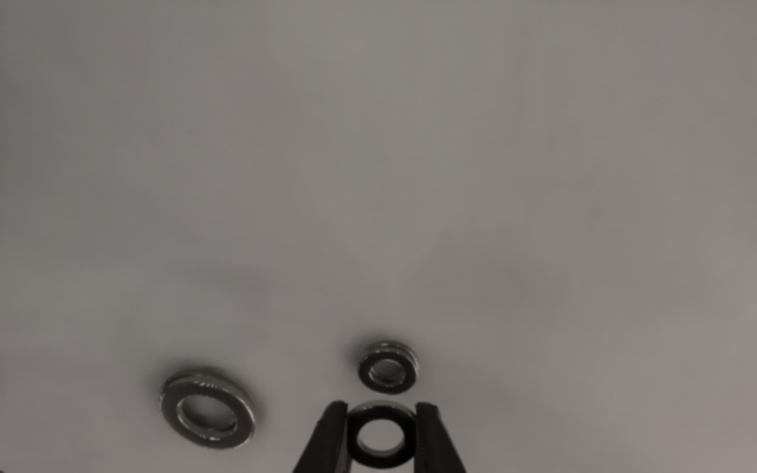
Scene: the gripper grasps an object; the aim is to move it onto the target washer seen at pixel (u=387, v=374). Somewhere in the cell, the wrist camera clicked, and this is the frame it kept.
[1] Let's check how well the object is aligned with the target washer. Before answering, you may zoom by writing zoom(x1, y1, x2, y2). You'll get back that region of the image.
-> zoom(250, 200, 500, 450)
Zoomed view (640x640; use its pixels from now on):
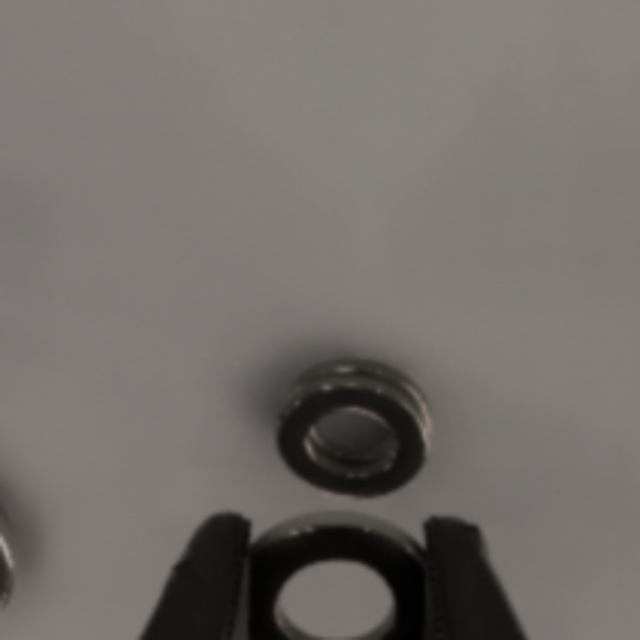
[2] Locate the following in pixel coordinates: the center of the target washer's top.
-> [351, 445]
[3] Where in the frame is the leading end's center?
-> [336, 593]
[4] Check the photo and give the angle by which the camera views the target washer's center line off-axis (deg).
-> 45
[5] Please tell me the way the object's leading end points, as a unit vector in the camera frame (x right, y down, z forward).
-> [0.01, -0.31, 0.95]
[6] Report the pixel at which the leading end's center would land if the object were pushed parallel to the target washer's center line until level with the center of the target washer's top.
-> [356, 378]
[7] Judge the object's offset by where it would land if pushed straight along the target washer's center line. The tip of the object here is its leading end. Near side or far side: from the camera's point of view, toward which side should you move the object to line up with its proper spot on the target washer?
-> Far side
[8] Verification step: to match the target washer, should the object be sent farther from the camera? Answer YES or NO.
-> YES
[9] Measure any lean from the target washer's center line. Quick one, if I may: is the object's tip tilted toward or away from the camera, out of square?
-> Away
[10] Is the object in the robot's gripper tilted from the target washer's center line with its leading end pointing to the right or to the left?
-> Left
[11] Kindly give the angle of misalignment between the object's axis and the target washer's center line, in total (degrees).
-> 9
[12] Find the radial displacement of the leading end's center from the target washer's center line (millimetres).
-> 11.0
